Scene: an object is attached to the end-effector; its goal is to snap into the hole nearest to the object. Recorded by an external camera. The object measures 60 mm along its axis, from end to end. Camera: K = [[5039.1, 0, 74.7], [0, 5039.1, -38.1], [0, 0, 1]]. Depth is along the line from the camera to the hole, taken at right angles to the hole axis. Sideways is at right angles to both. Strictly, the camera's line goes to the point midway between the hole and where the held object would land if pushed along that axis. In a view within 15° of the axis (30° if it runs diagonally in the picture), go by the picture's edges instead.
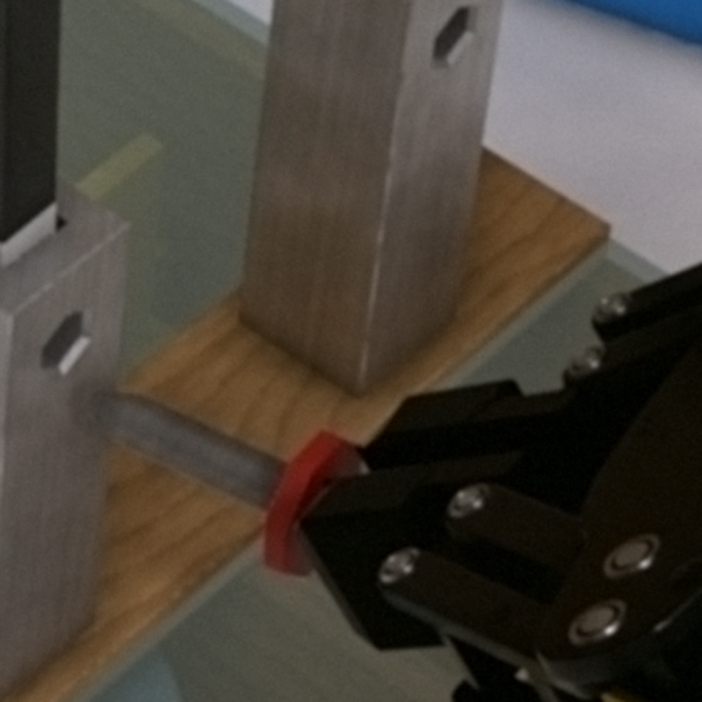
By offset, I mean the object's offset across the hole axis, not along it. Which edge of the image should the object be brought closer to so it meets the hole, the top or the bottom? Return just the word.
top

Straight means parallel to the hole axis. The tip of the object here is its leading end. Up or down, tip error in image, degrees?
Down 9°

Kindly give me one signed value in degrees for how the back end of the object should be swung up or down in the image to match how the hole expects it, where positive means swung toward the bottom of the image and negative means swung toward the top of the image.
+9°

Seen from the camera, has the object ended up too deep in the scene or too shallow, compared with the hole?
Too deep

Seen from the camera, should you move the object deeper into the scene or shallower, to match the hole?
Shallower
